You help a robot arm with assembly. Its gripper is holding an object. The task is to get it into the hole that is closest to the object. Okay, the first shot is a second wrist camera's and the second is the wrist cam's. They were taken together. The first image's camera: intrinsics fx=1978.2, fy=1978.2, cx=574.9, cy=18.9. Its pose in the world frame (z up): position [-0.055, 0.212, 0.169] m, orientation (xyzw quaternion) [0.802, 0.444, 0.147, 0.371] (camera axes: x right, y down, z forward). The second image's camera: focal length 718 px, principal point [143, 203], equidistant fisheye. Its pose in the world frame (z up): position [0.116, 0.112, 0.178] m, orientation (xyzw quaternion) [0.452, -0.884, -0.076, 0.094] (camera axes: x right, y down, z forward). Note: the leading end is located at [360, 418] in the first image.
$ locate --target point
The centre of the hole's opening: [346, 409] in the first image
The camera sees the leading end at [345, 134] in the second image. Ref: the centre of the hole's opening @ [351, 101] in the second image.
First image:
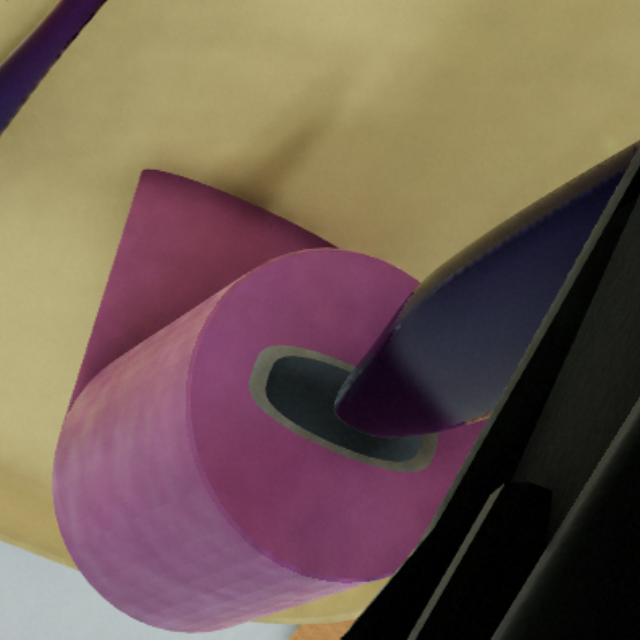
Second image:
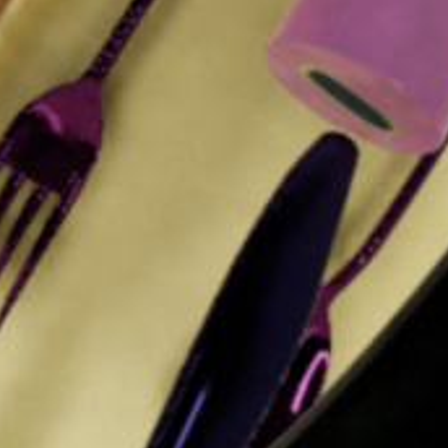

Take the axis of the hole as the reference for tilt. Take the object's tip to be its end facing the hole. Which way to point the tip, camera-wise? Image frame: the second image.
Away from the camera.
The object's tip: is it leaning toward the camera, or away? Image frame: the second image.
toward
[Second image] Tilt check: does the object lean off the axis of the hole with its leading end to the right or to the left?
Left
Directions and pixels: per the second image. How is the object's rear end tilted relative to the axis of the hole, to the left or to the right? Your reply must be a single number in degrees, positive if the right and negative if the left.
5
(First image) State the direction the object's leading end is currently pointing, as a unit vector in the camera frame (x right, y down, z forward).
[-0.46, 0.39, 0.80]
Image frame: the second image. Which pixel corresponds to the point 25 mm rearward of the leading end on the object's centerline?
[286, 262]
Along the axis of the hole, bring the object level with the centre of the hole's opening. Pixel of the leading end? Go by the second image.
[362, 102]
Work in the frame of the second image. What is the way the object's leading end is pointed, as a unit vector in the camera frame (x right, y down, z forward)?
[0.44, -0.89, 0.07]
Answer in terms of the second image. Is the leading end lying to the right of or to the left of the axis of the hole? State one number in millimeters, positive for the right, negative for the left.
1.8
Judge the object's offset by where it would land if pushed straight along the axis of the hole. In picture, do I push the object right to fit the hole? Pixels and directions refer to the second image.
No
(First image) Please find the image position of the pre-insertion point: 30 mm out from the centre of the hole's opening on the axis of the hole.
[480, 344]
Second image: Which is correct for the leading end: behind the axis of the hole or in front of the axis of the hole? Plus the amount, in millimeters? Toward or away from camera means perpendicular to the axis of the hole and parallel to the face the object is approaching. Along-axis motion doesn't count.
In front, 2.4 mm
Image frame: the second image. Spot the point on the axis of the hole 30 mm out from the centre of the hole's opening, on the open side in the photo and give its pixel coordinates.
[272, 243]
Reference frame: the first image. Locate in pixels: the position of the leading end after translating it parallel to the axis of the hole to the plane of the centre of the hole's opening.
[332, 431]
